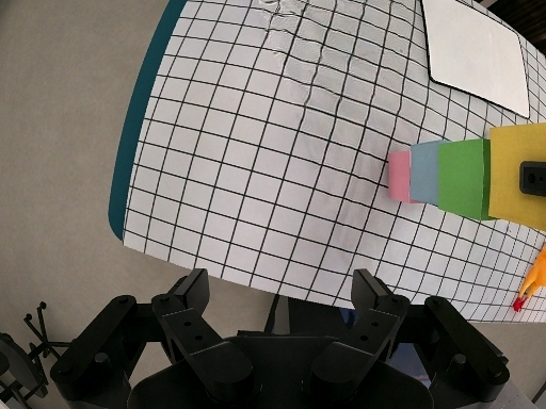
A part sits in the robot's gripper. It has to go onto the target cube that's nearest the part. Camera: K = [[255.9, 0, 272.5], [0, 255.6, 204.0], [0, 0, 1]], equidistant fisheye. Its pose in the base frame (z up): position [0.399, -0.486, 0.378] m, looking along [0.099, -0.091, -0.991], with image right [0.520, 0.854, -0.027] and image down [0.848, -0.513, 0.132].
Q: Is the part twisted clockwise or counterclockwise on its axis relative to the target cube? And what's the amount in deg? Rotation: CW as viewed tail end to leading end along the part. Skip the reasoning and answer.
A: Counterclockwise, 1 degree
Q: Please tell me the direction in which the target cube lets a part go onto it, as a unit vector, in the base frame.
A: [0.00, 0.00, -1.00]
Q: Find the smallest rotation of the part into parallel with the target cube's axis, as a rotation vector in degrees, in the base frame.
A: [4, -3, 0]
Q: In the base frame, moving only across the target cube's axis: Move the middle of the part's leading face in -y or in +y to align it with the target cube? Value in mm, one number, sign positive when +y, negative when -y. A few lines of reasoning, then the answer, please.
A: Move down in the image ≈ 7.2 mm, along [0.86, -0.51, 0.00]
Move away from the camera ≈ 2.6 mm, along [0.51, 0.86, 0.00]
y: 7.2 × -0.51 + 2.6 × 0.86 = -1.4 mm
=> -1.4
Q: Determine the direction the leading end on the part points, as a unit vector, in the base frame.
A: [-0.06, -0.06, -1.00]
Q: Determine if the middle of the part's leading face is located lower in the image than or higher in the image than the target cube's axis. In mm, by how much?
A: Higher, 7.2 mm
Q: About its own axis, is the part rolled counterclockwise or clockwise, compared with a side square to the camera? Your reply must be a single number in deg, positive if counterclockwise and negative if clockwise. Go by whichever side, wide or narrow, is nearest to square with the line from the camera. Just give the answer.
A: 1
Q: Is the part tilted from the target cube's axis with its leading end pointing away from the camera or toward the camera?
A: Toward
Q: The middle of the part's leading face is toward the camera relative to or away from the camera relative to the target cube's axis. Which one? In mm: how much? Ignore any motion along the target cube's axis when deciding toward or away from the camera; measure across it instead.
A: Toward, 2.6 mm
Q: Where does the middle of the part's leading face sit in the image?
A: (512, 173)
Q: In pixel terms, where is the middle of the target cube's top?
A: (507, 180)
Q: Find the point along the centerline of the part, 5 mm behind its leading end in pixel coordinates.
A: (516, 173)
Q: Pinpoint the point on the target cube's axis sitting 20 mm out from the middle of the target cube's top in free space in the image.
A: (523, 182)
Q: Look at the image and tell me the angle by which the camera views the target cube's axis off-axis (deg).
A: 51 degrees
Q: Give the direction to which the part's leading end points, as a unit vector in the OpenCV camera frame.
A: [-0.06, -0.15, 0.99]
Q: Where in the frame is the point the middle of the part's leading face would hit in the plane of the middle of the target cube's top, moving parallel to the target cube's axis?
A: (506, 172)
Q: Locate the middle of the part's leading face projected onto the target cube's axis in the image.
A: (513, 181)
